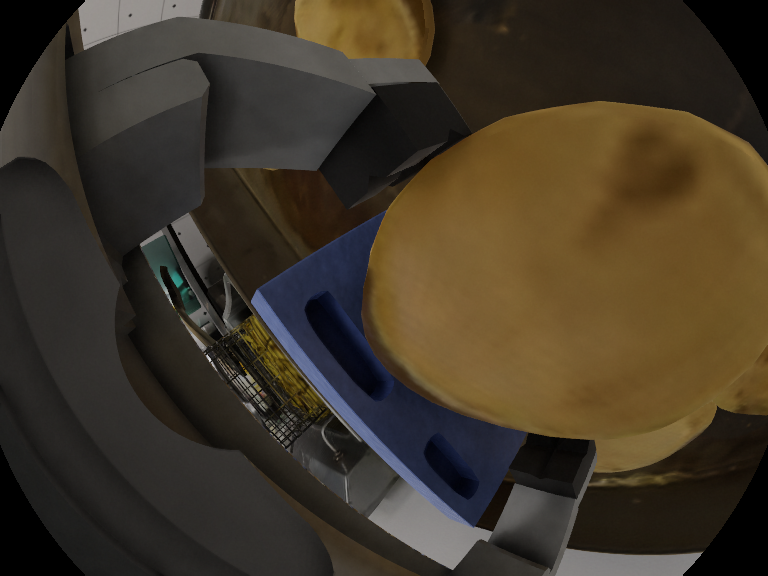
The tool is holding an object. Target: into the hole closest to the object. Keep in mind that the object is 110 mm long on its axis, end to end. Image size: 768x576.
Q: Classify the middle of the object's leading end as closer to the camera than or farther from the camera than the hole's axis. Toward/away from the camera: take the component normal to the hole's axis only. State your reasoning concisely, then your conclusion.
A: Leading end at (385, 356), hole at (350, 348)
Gap along the axis ≈ 5.1 mm
Pushed straight in, it lands at (377, 357)
Its miss has a component of 25.1 px farther from the camera
Scale that way ≈ 2.44 px/mm
Offset = 25.1 / 2.44 = 10.3 mm
So: Farther

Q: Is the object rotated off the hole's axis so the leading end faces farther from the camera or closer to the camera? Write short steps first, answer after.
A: If it were straight, the object would be seen about 33° from end-on
It's seen about 28° from end-on
Its tail end leans 33 - 28 = 5° closer to the camera, so its leading end points farther from the camera
So: Farther

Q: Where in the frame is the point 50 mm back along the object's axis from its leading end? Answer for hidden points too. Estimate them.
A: (494, 337)

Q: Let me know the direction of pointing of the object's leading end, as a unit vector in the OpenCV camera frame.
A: [-0.46, 0.28, 0.85]

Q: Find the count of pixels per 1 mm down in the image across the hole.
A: 2.8
